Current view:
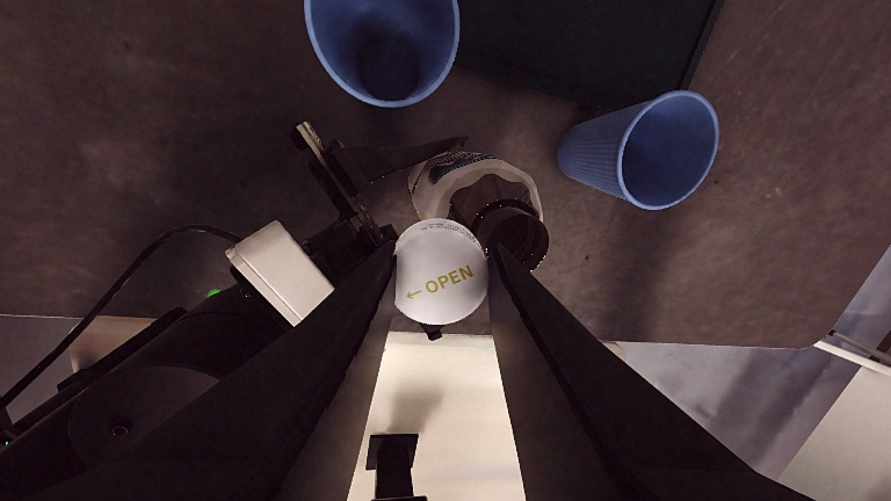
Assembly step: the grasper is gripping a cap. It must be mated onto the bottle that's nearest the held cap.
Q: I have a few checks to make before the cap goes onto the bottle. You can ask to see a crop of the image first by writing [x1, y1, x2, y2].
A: [340, 30, 750, 440]
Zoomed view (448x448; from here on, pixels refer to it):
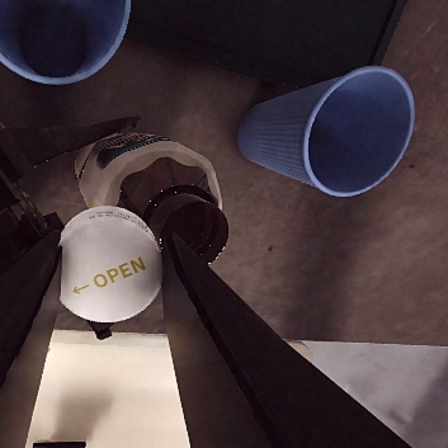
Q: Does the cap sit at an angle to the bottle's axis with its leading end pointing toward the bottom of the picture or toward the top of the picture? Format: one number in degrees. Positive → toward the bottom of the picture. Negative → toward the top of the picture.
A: -1.2
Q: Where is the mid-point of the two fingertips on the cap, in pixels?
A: [107, 250]
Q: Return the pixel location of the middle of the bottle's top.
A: [195, 237]
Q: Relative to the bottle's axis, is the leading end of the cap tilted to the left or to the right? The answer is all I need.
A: right
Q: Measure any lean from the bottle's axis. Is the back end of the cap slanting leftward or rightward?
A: It slants leftward.
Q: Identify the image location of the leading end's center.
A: [106, 253]
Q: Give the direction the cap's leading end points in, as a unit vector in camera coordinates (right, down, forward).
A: [-0.03, -0.36, 0.93]
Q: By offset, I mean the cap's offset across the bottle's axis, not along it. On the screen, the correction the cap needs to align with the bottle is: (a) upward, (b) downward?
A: (a) upward
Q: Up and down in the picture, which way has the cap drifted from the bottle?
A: Down
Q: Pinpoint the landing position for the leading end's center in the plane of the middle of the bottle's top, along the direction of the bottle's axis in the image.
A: [104, 246]
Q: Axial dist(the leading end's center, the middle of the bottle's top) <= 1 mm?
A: no
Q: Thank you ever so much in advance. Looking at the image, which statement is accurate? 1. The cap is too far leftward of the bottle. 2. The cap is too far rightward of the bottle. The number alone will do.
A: 1
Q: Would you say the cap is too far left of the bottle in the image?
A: Yes
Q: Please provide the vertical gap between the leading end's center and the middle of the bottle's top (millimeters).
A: 6.0 mm
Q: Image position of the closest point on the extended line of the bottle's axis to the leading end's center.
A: [202, 243]
